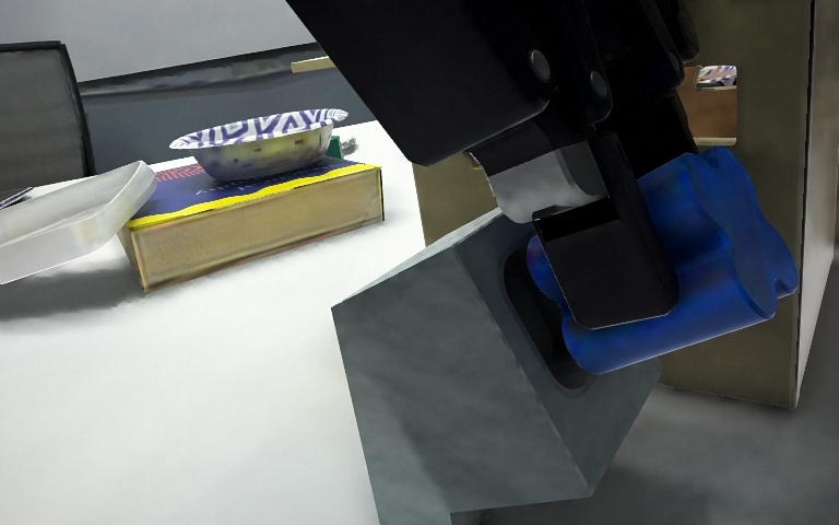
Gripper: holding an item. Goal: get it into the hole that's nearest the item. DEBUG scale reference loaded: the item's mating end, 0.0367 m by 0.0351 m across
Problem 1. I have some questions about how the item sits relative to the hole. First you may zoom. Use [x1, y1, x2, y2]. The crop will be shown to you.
[430, 125, 830, 525]
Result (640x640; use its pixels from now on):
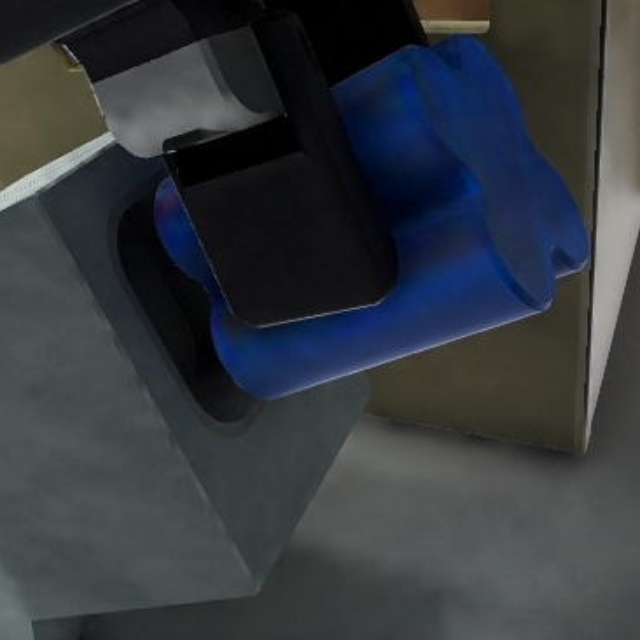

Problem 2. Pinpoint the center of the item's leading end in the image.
(247, 270)

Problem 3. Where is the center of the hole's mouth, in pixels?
(212, 285)

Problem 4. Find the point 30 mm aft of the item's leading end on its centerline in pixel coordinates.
(432, 190)

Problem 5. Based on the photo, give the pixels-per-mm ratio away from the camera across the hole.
3.4

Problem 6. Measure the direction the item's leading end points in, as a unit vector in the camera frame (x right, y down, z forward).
[-0.64, 0.38, 0.67]

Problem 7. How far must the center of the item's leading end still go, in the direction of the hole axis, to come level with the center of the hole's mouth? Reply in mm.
6.7 mm

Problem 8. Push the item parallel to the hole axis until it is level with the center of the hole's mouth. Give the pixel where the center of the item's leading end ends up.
(212, 283)

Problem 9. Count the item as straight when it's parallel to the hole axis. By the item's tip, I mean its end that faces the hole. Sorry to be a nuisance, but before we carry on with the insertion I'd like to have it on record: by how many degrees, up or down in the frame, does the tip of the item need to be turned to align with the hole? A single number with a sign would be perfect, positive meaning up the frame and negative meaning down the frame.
+3°

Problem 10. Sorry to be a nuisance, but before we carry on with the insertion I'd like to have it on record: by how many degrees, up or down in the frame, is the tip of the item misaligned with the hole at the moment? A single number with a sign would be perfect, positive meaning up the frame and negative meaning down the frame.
-3°

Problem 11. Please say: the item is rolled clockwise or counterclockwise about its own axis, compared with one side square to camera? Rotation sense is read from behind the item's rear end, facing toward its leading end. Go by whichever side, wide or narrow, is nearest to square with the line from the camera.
counterclockwise

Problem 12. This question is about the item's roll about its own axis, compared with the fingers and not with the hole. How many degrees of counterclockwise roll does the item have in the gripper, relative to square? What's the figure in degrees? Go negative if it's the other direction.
-7

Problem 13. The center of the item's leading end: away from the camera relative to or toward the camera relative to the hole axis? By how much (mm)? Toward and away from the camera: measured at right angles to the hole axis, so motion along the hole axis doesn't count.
0.0 mm

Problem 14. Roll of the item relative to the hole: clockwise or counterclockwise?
clockwise

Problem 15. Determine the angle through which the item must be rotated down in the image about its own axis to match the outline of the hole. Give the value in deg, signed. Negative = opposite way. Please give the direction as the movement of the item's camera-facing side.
10

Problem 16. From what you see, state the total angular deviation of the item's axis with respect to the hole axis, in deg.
3°
